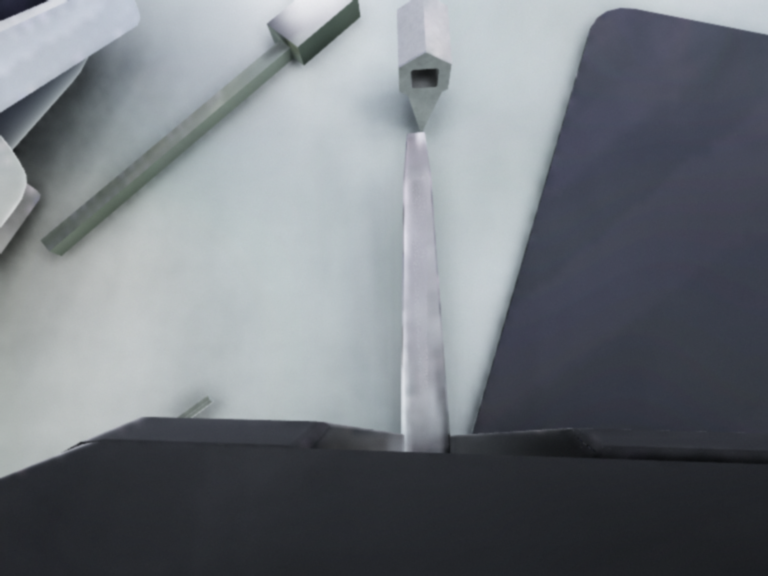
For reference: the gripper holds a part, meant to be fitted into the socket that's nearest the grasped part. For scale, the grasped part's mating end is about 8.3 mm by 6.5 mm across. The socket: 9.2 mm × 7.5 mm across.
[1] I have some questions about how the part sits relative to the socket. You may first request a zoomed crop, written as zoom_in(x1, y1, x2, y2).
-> zoom_in(340, 40, 520, 220)
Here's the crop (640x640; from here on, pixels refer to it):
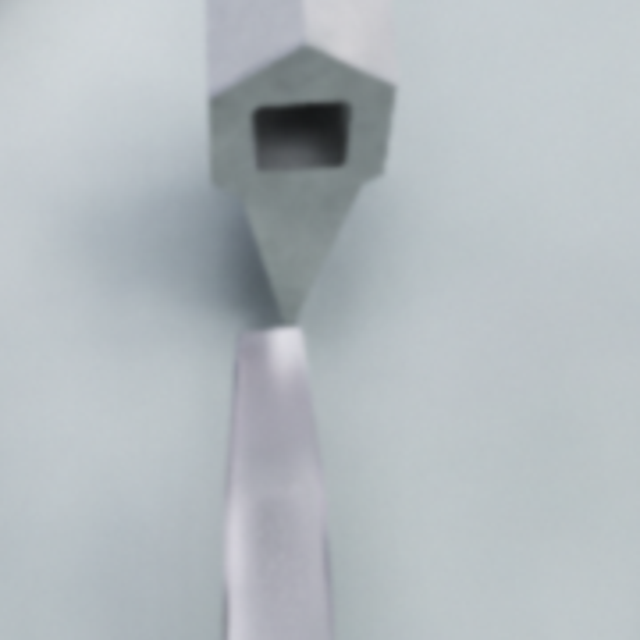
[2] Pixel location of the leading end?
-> (270, 346)
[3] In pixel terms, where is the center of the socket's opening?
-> (300, 137)
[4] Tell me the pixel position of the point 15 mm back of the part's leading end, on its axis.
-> (275, 497)
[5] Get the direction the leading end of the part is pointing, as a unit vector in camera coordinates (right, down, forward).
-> [-0.01, -0.98, 0.21]
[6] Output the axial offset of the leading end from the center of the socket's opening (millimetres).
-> 22.8
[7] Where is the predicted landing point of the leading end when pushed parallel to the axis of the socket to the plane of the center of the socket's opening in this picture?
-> (261, 141)
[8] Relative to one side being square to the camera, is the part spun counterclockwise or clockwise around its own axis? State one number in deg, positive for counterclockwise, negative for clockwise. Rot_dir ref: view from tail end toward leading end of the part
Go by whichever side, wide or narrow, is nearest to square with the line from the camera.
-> 1
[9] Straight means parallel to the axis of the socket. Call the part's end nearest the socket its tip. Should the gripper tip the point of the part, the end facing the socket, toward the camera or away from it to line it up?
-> Away from it
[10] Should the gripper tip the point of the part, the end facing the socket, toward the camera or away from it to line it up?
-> Away from it
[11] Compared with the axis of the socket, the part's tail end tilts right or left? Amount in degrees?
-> 0 degrees
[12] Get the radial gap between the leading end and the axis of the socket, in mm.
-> 3.6
